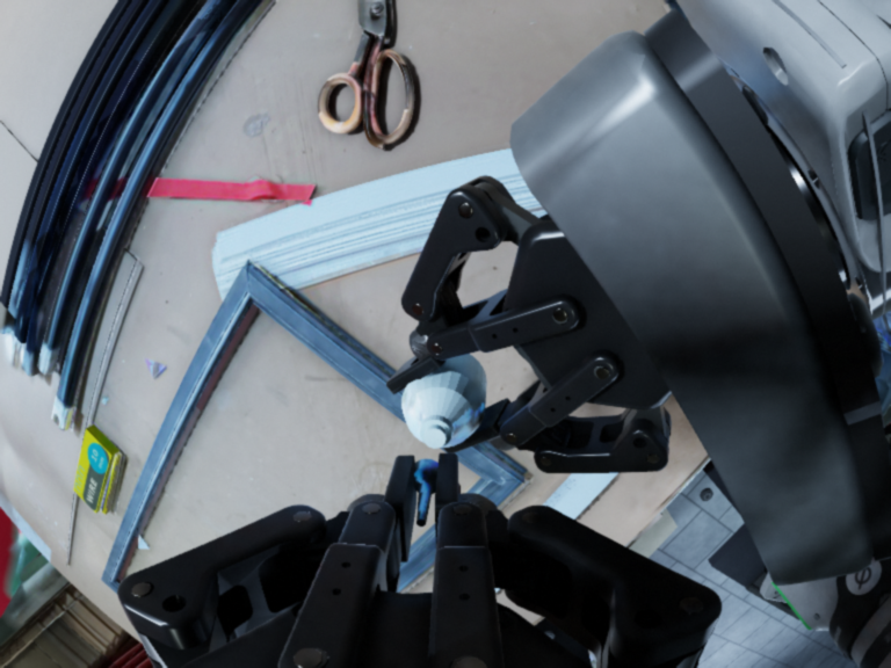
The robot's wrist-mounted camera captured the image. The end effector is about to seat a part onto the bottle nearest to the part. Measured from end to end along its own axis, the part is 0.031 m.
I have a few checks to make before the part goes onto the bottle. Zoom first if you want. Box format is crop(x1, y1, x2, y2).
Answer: crop(370, 400, 500, 530)
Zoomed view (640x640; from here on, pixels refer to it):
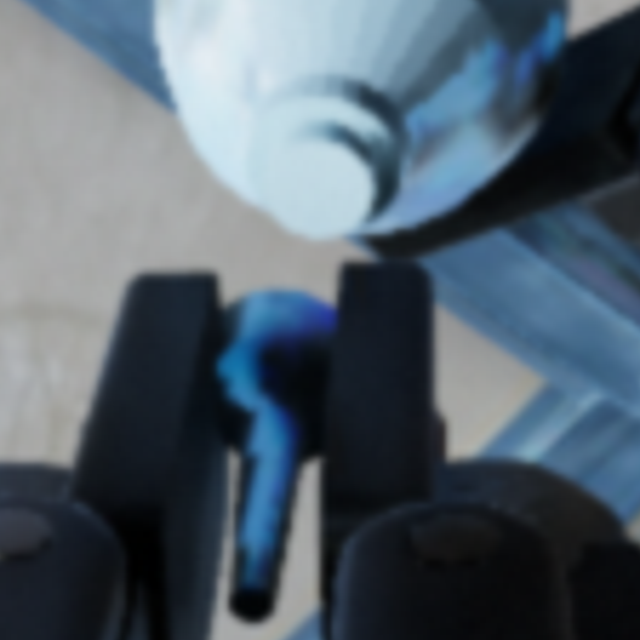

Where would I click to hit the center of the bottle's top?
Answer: [318, 190]

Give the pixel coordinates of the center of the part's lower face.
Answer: [282, 365]

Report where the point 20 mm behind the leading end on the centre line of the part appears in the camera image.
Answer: [260, 504]

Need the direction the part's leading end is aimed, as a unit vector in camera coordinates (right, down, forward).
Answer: [0.04, -0.19, 0.98]

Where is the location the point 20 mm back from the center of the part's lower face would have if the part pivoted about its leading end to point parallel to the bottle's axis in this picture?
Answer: [251, 513]

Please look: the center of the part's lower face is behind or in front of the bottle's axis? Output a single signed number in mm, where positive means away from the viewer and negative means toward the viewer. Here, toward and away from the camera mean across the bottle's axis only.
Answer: 6.9

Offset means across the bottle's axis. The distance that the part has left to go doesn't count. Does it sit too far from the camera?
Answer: Yes.

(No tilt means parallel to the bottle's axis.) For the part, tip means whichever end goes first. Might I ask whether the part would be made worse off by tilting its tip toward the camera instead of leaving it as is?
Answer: No

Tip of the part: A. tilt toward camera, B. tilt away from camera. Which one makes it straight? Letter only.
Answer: A
